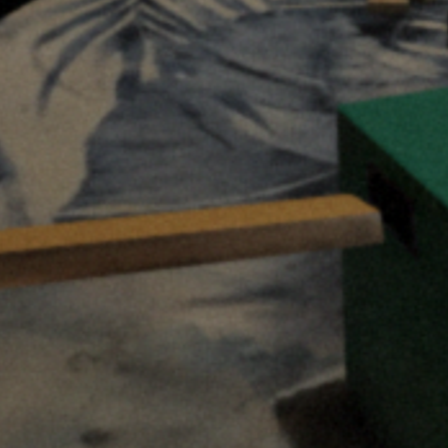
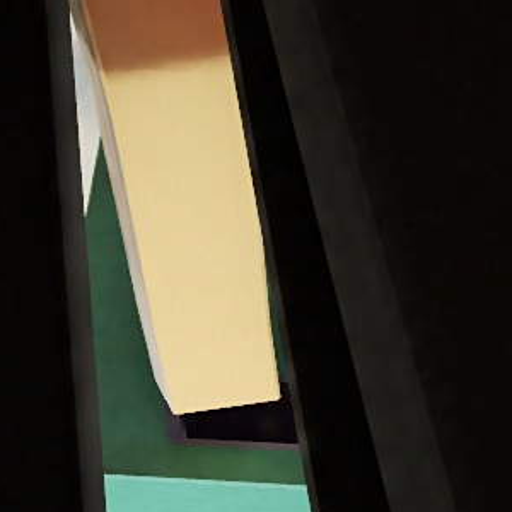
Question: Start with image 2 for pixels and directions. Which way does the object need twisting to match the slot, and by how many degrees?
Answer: Clockwise, 12.3°
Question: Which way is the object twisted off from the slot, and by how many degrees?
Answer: Counterclockwise, 12.3°
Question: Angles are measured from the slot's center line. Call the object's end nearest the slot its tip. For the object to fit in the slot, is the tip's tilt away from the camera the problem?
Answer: Yes
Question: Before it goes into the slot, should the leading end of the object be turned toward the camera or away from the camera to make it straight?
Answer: toward
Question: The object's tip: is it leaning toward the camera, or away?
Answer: away
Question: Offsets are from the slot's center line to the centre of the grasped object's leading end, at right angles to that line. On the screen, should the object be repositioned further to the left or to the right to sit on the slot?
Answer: It should be repositioned further to the right.
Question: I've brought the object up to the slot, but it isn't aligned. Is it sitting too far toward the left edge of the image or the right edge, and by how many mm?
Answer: The left edge, 2 mm
